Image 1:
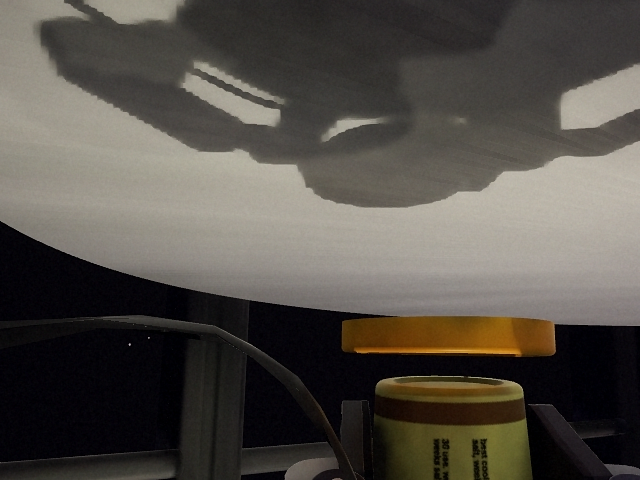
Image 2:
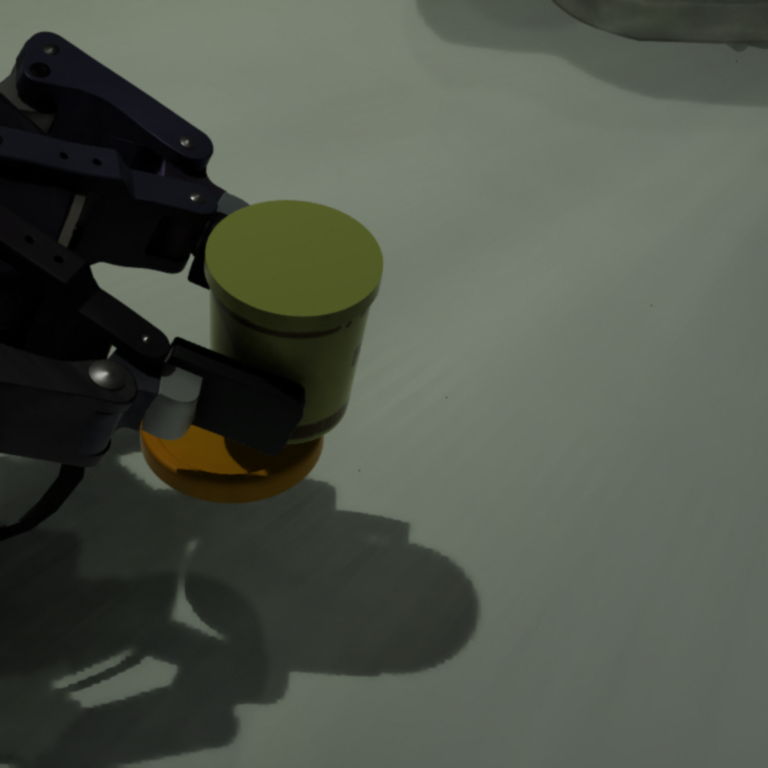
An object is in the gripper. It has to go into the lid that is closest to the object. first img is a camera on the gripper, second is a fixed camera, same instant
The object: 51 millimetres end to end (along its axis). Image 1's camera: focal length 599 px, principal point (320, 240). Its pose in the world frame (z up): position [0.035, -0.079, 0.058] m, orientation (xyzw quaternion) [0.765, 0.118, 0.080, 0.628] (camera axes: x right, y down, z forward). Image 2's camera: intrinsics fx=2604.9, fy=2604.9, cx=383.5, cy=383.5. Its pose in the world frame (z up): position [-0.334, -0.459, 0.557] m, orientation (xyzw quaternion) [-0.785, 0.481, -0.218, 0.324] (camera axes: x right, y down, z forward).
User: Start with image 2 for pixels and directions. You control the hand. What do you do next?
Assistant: Swing the object's rear end 4 degrees left, pivoting on its leading end. Move the object 12.9 mm left. Then guide it straight in.
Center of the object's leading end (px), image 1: (447, 381)
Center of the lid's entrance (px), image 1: (445, 353)
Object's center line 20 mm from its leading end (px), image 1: (449, 460)
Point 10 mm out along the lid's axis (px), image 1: (445, 395)
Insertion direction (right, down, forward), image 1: [0.03, -0.98, 0.20]
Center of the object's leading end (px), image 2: (279, 398)
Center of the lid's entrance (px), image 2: (231, 417)
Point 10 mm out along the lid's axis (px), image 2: (231, 391)
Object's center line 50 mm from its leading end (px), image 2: (292, 258)
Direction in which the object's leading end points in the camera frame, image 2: [-0.10, 0.73, 0.68]
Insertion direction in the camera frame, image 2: [-0.03, 0.72, 0.69]
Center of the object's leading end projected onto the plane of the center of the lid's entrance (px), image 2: (279, 416)
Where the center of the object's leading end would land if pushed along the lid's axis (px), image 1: (446, 354)
